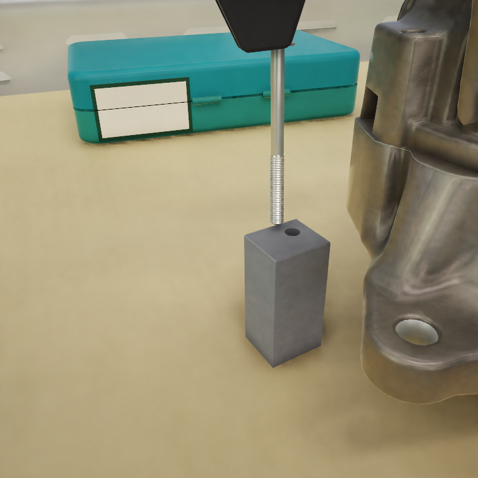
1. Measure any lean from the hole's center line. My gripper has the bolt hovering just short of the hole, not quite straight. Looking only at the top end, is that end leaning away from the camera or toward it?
Away from the camera.
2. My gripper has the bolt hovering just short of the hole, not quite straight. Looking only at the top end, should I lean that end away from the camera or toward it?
Toward the camera.
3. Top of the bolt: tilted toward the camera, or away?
Away
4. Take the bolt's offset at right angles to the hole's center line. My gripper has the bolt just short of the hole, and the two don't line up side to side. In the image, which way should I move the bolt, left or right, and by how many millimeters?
Right, 5.5 mm
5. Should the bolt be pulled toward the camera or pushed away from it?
pulled
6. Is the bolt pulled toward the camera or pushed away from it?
pushed
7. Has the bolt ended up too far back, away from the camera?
Yes
